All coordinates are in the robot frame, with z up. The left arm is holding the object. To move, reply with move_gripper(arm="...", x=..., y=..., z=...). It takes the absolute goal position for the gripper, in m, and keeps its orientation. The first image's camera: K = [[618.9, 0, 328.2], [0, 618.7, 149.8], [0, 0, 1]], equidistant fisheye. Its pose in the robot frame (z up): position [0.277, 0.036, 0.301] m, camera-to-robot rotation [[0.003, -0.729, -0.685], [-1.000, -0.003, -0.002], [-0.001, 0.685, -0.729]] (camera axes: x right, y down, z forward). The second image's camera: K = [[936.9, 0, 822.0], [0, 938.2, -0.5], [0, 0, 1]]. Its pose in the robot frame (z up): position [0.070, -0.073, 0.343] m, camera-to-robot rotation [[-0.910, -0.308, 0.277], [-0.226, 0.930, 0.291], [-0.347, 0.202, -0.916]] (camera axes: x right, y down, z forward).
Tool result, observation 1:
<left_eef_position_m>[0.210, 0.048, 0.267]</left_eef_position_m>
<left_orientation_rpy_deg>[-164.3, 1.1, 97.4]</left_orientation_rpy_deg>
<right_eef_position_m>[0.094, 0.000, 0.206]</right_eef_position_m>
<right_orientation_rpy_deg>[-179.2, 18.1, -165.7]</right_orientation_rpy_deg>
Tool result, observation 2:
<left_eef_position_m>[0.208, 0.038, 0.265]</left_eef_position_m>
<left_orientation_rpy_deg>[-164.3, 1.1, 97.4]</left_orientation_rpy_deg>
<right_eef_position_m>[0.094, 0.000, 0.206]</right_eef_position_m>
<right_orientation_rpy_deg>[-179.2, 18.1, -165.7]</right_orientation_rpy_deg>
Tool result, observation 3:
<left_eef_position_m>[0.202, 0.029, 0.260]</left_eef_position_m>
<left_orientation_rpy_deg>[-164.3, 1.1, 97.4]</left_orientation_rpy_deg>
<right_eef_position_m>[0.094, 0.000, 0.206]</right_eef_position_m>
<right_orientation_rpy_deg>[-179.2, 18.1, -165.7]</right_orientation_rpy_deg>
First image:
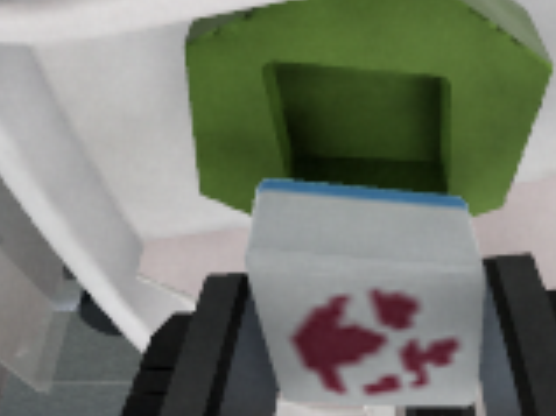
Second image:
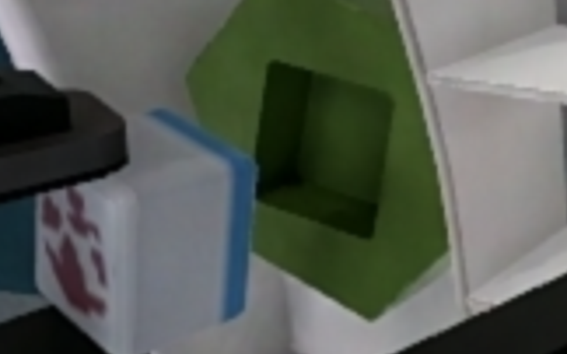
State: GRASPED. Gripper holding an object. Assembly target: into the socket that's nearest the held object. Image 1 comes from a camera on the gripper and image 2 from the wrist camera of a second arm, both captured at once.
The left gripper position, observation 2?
[0.208, 0.038, 0.265]
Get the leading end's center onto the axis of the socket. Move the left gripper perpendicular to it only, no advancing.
move_gripper(arm="left", x=0.205, y=0.029, z=0.260)
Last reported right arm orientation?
[-179.2, 18.1, -165.7]
